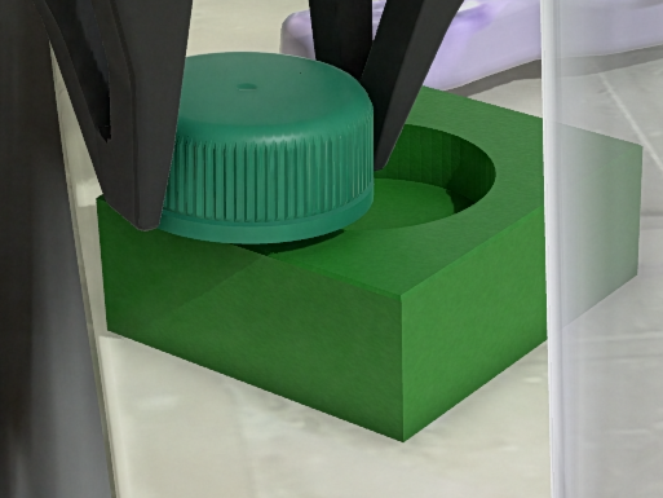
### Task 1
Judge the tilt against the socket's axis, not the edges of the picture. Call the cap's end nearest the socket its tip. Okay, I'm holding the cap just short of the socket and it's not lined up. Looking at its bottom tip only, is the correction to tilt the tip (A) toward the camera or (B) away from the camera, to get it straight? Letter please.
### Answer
B
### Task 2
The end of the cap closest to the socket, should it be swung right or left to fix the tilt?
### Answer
It should be swung right.
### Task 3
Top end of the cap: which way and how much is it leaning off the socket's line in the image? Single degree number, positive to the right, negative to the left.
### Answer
3°
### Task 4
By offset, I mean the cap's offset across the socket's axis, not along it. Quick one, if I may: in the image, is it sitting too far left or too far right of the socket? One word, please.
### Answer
left
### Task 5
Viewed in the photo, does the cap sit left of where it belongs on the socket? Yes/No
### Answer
Yes
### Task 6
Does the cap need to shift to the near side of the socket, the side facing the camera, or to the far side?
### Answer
far
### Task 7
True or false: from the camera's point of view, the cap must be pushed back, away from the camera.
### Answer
True
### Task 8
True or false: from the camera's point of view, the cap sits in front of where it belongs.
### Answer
True
